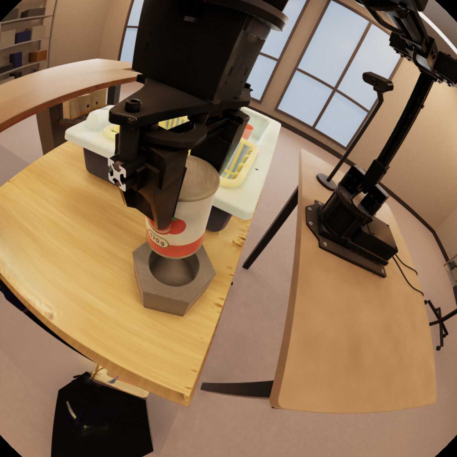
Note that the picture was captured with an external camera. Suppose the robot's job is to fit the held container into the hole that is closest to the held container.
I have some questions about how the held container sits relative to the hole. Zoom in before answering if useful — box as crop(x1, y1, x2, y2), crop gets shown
crop(130, 160, 280, 310)
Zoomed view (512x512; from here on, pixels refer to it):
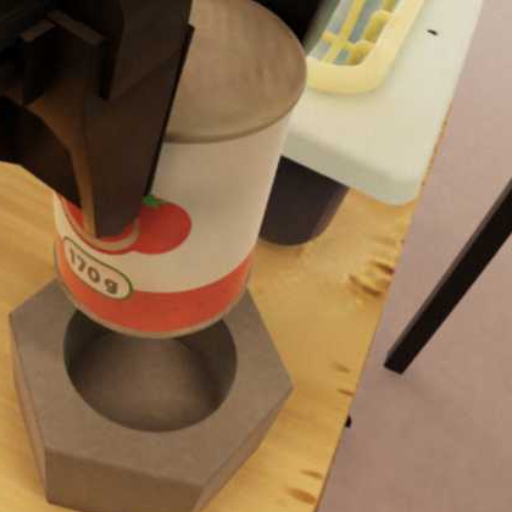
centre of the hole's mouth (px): [151, 351]
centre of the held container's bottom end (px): [153, 254]
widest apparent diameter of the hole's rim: 176 px
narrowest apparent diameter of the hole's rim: 150 px
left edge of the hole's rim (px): [65, 331]
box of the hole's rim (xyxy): [63, 279, 236, 432]
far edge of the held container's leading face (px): [170, 183]
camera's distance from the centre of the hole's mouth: 19.6 cm
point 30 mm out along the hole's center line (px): [166, 286]
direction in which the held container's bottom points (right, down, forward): [-0.26, 0.63, 0.73]
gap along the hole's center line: 37.0 mm
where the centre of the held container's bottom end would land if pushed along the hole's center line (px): [135, 338]
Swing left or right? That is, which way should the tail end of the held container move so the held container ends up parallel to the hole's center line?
right
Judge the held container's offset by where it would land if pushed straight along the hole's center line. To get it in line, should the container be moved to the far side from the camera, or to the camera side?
To the camera side, 3.0 mm.
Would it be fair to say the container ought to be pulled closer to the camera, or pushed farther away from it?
pulled
